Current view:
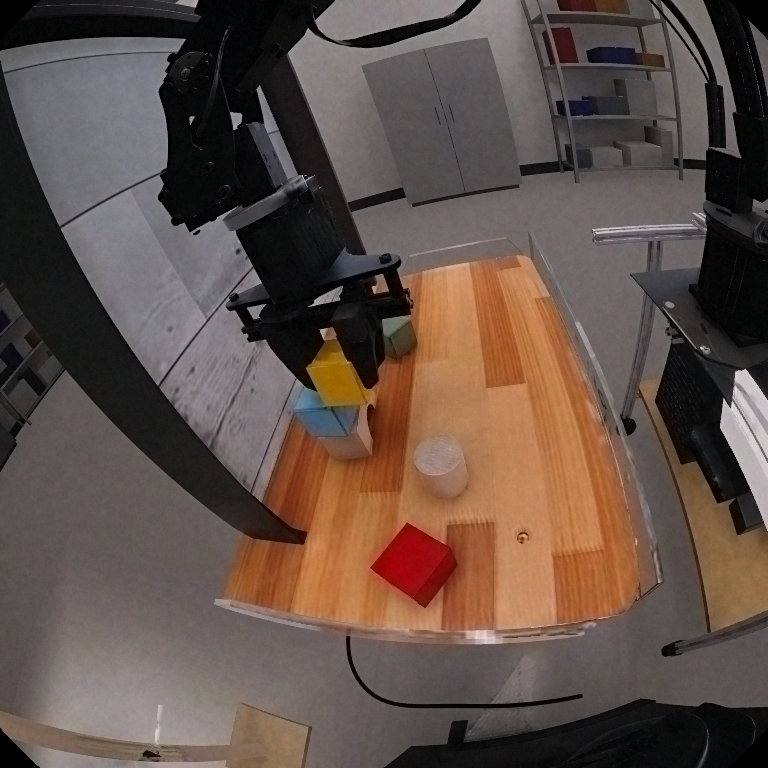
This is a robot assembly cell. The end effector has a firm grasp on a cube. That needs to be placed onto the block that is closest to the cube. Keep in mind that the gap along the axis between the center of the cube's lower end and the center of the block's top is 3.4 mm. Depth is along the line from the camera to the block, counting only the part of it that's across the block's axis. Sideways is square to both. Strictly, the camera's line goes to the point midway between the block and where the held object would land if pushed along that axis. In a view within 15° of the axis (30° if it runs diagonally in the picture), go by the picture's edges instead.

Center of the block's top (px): (325, 375)
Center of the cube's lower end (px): (352, 390)
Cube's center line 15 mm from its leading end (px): (344, 371)
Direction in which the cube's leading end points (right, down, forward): [0.28, 0.77, 0.58]
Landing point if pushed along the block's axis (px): (354, 394)
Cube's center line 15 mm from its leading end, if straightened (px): (343, 372)

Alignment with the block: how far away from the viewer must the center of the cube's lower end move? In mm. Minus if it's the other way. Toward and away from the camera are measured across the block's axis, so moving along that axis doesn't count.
32.3

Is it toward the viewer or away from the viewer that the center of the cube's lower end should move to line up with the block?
Away

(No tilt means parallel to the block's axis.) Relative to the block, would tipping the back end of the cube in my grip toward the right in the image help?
No

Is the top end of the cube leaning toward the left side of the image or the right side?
Right side

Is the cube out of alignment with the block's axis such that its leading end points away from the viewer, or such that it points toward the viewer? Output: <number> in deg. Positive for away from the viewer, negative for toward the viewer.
-4

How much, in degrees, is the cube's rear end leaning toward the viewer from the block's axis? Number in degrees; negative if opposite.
-4

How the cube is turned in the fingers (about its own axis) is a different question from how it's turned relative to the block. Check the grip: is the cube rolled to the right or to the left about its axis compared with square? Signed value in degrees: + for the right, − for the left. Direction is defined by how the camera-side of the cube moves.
0

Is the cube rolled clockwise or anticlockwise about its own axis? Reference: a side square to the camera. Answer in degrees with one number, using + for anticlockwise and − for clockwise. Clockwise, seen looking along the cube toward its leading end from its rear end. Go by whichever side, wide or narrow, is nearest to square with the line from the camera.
-32

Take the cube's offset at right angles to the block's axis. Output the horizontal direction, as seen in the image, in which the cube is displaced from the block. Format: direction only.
right
